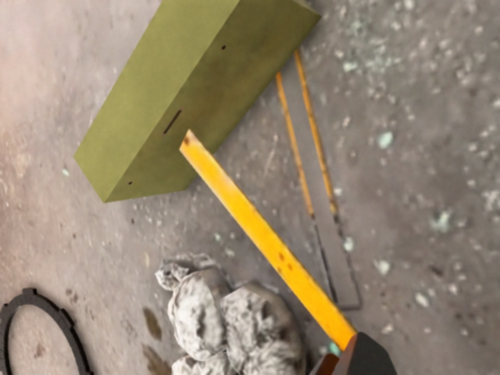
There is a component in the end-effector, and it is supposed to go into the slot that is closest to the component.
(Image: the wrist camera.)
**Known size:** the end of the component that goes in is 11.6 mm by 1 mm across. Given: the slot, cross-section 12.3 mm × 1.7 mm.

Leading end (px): (184, 138)
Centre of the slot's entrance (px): (172, 122)
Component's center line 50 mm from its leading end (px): (268, 240)
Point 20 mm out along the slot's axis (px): (201, 160)
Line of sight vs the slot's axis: 60°
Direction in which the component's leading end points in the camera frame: [-0.62, -0.73, 0.28]
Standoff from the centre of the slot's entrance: 8.2 mm
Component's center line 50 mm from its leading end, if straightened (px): (264, 242)
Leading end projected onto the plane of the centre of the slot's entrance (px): (172, 123)
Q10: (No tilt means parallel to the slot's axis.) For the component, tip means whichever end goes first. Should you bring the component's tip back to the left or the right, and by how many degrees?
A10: The right, 2°
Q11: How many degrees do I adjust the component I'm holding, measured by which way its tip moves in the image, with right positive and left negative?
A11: 2°
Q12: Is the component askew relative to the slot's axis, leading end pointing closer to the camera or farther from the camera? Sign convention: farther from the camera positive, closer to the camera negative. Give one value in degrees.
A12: -1
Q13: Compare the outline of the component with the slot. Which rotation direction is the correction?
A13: Clockwise
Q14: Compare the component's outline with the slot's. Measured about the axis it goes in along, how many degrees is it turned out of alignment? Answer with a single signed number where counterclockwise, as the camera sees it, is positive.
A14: +14 degrees
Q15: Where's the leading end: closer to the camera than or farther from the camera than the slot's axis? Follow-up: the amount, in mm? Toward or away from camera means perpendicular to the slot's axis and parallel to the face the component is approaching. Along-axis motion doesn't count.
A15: Farther, 1.1 mm
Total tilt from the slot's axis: 2°
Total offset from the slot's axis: 1.1 mm
